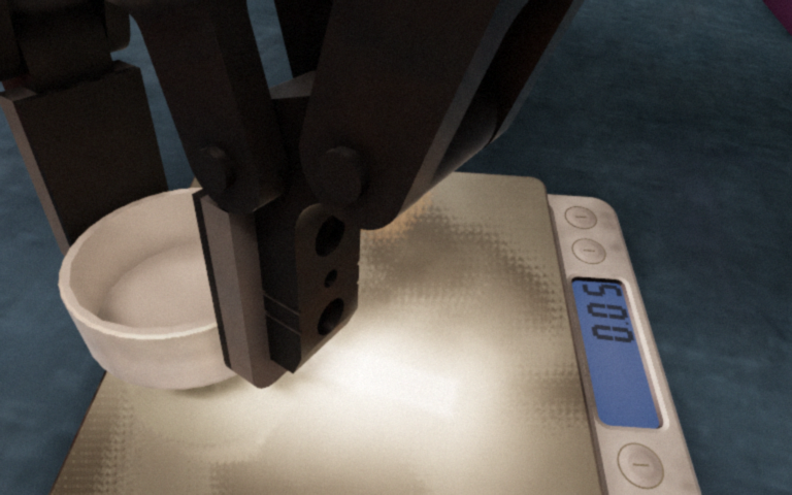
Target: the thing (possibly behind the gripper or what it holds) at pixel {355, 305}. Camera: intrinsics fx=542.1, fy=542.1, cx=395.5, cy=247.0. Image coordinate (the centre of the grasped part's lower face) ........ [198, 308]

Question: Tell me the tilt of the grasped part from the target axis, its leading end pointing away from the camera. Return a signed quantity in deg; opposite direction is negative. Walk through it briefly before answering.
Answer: If it were straight, the grasped part would be seen about 38° from end-on
It's seen about 45° from end-on
Its back end leans 45 - 38 = 7° away from the camera, so its leading end points toward the camera
So: -7
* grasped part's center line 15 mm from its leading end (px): [181, 252]
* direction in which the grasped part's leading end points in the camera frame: [-0.03, 0.75, 0.66]
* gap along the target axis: 9.4 mm
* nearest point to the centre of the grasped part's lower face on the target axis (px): [355, 279]
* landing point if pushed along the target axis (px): [208, 333]
